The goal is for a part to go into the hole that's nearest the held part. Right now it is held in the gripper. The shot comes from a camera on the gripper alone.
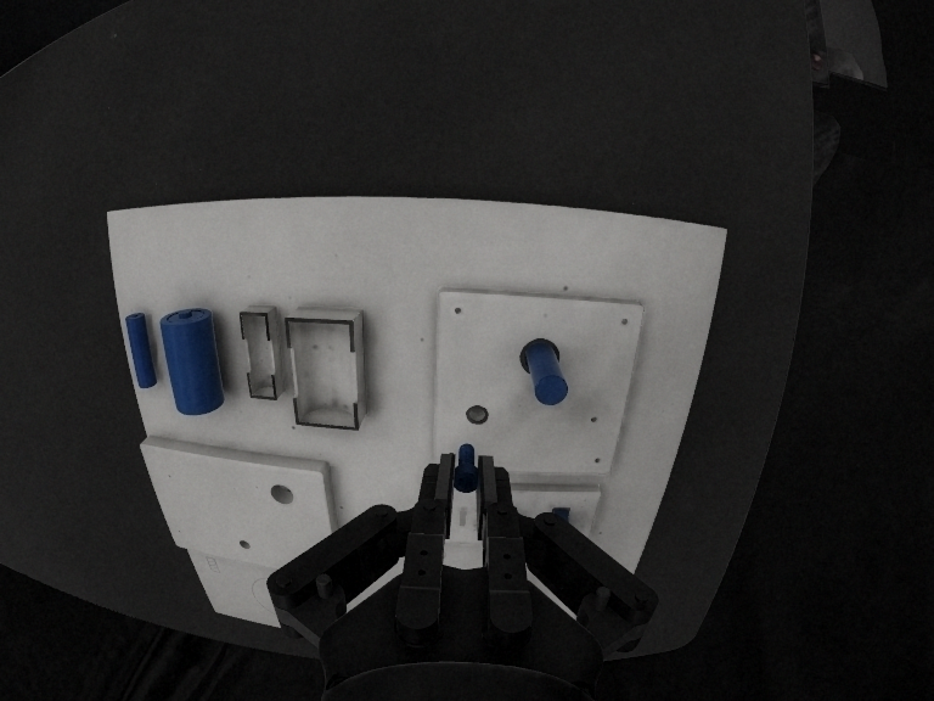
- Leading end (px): (466, 449)
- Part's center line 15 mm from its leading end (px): (466, 467)
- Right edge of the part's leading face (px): (474, 450)
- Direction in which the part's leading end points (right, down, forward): [0.01, -0.37, 0.93]
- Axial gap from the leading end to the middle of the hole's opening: 34 mm
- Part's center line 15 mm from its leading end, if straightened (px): (465, 467)
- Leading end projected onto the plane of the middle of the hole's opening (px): (468, 417)
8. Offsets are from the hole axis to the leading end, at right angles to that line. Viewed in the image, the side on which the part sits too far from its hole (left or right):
Left
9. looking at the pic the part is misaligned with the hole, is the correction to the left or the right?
to the right
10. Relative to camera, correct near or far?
Near
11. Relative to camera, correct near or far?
Near
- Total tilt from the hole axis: 0.9 deg
